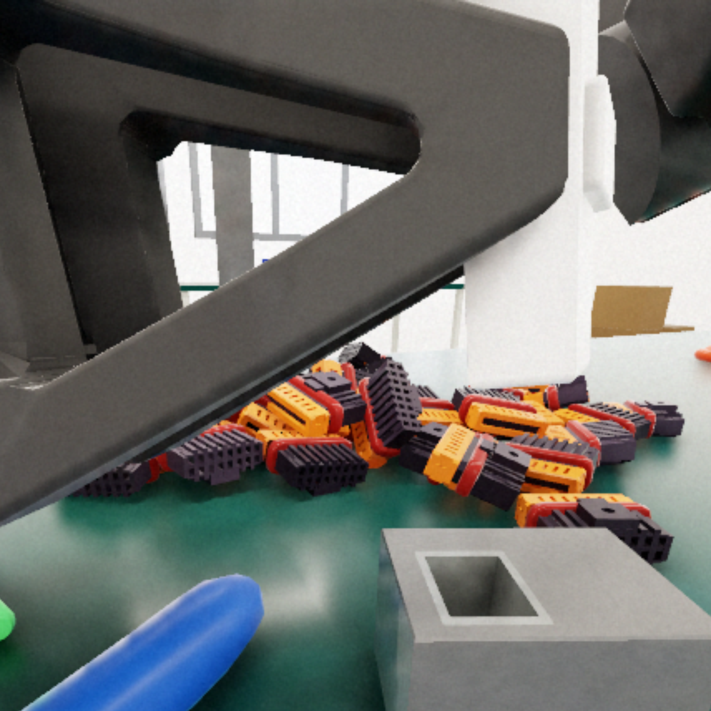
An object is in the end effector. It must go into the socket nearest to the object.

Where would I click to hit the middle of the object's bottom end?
(532, 379)

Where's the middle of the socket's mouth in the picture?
(476, 583)

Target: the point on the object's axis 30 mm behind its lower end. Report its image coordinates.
(531, 101)

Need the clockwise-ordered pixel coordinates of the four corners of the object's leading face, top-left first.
(467, 391), (500, 375), (589, 368), (575, 383)

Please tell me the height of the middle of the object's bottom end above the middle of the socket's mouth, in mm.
34 mm

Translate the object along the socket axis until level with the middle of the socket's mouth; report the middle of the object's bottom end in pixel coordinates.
(495, 607)

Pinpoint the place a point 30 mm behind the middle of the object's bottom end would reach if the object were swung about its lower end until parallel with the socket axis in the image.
(579, 87)

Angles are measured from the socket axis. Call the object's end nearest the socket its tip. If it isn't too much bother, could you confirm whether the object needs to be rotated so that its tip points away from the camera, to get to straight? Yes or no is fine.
Yes

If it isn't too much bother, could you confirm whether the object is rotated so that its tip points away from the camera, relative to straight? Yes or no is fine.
No

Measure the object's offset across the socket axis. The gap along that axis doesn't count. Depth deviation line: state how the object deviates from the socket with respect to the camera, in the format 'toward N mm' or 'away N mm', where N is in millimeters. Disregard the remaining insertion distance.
toward 6 mm

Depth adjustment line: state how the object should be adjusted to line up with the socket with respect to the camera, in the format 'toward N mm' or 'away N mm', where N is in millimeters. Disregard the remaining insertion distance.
away 6 mm

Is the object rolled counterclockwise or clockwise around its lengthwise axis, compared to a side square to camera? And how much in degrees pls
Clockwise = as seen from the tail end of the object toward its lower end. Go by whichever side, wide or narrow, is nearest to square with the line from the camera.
clockwise, 9°

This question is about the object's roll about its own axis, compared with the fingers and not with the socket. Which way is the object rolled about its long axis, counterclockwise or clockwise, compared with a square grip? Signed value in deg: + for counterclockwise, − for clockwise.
-16

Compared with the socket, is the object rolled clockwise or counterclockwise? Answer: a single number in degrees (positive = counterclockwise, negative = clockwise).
-30

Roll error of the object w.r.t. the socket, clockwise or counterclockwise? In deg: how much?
clockwise, 30°

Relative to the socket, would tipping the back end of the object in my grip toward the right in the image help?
Yes

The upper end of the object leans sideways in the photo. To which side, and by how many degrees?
Left, 9°

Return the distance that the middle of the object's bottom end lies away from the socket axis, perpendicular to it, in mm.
7 mm
